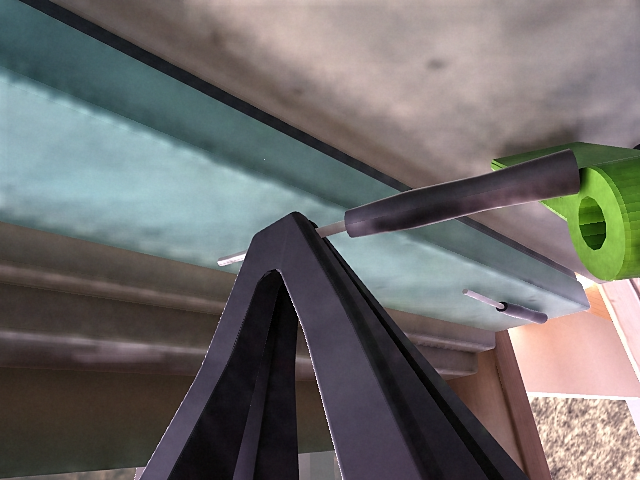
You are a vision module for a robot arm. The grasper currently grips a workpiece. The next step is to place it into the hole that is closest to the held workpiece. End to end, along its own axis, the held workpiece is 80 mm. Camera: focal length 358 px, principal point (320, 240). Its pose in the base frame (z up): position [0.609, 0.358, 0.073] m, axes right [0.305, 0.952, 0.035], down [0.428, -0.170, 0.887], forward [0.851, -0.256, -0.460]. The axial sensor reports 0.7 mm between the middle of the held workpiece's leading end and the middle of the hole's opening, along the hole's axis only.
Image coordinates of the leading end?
(573, 171)
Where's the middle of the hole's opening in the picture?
(591, 223)
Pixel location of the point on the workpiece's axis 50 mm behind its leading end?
(303, 226)
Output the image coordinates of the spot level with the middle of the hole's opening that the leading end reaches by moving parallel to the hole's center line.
(578, 170)
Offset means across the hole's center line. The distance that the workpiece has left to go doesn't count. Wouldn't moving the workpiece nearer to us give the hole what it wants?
Yes
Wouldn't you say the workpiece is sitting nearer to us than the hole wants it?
No
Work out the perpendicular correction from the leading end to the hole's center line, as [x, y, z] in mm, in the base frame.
[3.1, 0.0, 8.3]
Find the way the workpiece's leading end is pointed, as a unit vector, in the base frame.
[-0.16, 0.98, 0.08]
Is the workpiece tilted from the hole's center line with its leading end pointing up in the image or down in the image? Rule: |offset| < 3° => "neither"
neither
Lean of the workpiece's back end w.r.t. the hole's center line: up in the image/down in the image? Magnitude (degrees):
0°
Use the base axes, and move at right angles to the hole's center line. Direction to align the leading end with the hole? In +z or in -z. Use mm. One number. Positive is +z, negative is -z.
+8.3
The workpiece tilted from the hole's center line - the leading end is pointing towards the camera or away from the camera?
Towards
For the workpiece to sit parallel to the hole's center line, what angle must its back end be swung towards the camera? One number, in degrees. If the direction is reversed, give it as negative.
+10
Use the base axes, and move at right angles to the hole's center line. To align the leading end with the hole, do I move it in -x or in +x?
+x
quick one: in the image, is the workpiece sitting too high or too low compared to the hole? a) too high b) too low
a
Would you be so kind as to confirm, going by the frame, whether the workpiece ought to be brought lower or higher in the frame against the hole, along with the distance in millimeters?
Lower, 8.8 mm
